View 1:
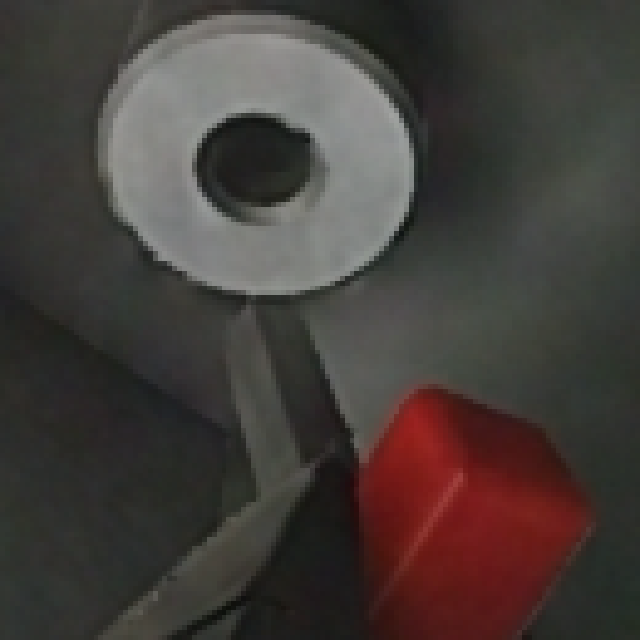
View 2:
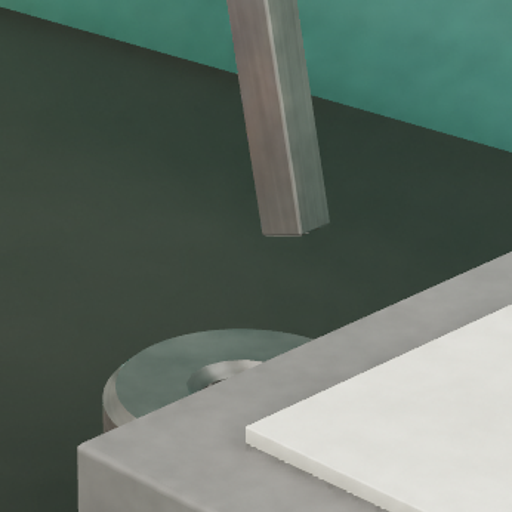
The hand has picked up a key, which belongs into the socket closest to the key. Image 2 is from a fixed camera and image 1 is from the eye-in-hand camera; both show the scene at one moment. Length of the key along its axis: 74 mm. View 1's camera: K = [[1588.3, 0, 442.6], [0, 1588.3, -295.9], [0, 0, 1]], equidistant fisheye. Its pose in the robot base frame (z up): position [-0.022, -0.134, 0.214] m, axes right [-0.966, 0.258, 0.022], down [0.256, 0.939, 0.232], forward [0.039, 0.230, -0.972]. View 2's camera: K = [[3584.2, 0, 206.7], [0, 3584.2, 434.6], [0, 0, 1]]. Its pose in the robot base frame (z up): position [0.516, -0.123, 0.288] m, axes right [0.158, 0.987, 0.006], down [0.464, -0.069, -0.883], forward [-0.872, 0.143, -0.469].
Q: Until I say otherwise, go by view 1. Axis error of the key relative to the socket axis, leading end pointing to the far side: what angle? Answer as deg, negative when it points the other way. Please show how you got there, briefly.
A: Leading end at [264, 333]
30 mm back along its center line: [302, 454]
If it were straight, that would be at [242, 499]
The difference has a component of 45.3 px to the near side
At about 7.06 px/mm, that's 45.3 / 7.06 = 6.4 mm
Its tail end leans asin(6.4 / 30) = 12° that way, so its leading end points to the far side
=> 12

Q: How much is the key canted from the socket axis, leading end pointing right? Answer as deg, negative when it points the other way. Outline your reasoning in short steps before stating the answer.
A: Leading end at [264, 333]
30 mm back along its center line: [302, 454]
If it were straight, that would be at [242, 499]
The difference has a component of 52.1 px right
At about 9.82 px/mm, that's 52.1 / 9.82 = 5.3 mm
Its tail end leans asin(5.3 / 30) = 10° that way, so its leading end points left
=> -10

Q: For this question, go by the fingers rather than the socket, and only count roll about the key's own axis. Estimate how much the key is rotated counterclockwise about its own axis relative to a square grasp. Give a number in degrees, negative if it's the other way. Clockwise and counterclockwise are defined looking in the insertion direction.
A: 18

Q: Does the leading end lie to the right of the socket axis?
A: yes

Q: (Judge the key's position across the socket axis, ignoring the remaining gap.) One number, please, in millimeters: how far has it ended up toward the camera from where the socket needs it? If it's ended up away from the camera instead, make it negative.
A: -7.3 mm

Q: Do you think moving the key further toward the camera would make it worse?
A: No
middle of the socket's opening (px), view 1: [260, 170]
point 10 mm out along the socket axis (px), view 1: [253, 209]
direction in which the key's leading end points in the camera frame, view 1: [-0.23, -0.05, 0.97]
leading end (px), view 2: [296, 230]
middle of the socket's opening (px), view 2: [243, 385]
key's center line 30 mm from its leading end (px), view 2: [267, 38]
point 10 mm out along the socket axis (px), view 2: [243, 328]
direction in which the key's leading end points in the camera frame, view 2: [0.15, 0.96, 0.25]
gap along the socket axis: 26.1 mm
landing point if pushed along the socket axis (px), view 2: [293, 381]
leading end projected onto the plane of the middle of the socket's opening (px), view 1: [279, 220]
